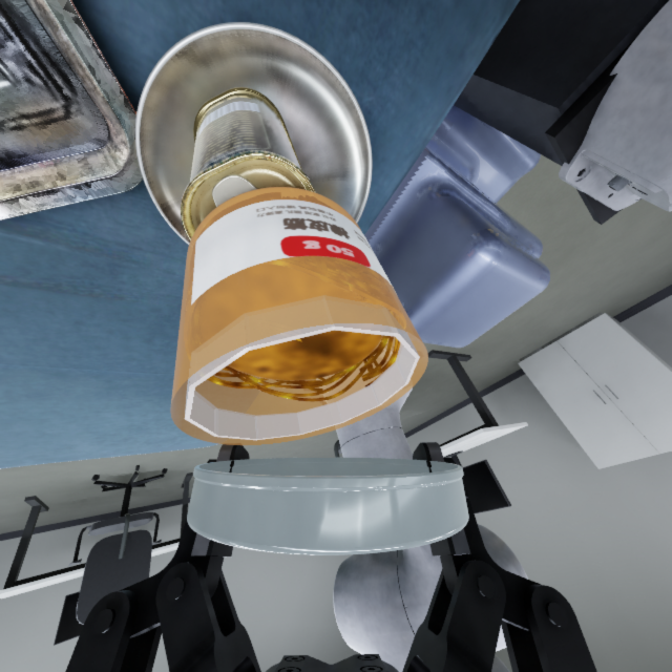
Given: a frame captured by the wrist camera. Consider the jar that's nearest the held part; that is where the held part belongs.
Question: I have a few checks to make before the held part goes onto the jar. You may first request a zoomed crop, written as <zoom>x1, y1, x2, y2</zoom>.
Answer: <zoom>110, 220, 520, 630</zoom>
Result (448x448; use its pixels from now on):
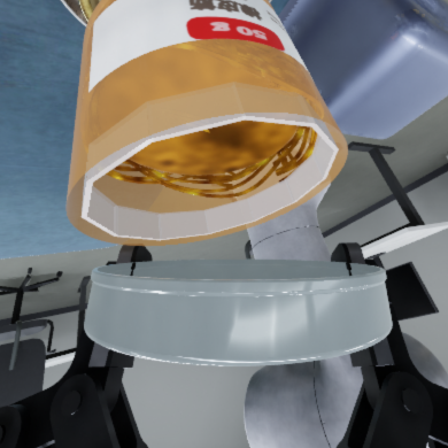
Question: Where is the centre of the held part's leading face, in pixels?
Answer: [240, 265]
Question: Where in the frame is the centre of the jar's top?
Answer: [220, 195]
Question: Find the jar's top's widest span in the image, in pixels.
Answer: 261
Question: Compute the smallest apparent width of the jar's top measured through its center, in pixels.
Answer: 106
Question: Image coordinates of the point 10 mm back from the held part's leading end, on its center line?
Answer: [239, 301]
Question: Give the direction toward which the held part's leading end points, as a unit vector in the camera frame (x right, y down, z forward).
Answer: [0.00, -0.92, 0.39]
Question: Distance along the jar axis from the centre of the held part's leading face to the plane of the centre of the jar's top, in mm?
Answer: 18.7 mm
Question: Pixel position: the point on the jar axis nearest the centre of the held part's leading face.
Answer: [234, 257]
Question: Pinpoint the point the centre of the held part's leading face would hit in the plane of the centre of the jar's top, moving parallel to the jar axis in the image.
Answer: [227, 209]
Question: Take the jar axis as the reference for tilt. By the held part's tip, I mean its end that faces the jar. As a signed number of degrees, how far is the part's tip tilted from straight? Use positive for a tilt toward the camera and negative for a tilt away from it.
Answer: +13°
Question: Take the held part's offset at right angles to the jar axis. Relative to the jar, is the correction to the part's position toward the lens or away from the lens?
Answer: Toward the lens
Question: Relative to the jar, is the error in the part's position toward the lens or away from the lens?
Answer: Away from the lens
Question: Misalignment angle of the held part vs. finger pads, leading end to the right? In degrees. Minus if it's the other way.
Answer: +1
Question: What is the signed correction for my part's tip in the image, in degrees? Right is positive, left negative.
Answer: -15°
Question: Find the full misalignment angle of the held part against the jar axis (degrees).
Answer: 19
